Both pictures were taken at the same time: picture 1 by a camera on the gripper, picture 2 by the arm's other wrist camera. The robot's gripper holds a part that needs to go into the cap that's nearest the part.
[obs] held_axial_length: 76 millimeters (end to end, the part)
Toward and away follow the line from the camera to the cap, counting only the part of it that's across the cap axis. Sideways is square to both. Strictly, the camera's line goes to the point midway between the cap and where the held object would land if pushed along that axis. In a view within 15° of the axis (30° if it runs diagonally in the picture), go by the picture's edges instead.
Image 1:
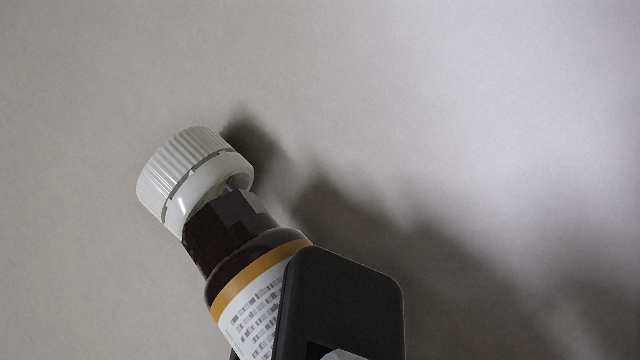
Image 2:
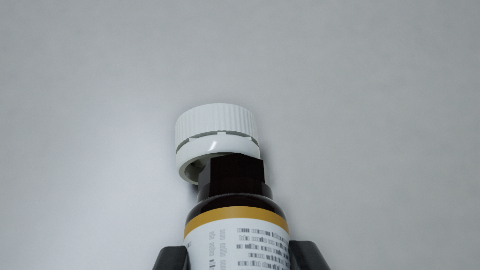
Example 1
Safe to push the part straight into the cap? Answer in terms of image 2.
No. Swing the part's rear end 3 deg right and 10 deg away from the camera, pivoting on its leading end. Shift the part 3.9 mm left and 6.5 mm away from the camera. Then push it straight in.
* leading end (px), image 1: (217, 217)
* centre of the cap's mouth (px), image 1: (219, 204)
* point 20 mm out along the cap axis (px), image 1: (284, 265)
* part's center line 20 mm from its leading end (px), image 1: (272, 293)
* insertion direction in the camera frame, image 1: [-0.73, -0.63, 0.26]
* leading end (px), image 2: (234, 174)
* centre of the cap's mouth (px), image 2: (219, 170)
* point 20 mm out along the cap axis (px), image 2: (224, 243)
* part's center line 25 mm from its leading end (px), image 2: (237, 268)
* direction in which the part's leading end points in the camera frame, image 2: [-0.04, -0.77, 0.63]
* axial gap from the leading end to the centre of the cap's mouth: 4.4 mm
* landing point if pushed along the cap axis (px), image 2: (232, 158)
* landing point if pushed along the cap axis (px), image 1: (203, 203)
